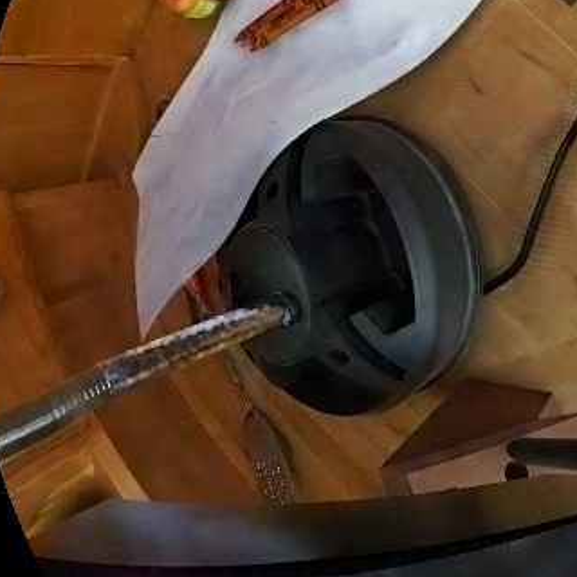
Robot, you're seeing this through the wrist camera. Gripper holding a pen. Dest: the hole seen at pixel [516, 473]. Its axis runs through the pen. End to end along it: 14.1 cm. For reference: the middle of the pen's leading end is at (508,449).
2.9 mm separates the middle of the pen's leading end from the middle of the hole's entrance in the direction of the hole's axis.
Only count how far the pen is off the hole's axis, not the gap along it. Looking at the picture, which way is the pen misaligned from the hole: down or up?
Up
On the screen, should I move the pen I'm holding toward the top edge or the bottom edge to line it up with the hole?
bottom
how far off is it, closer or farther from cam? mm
closer, 4 mm
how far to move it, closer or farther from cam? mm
farther, 4 mm
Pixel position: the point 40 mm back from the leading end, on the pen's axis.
(569,454)
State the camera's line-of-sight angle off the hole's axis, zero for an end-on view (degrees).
27°
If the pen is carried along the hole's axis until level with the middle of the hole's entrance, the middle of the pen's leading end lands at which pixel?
(505,449)
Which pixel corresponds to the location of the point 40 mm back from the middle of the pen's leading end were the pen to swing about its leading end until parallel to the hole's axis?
(565,446)
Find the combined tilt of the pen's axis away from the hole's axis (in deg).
4°
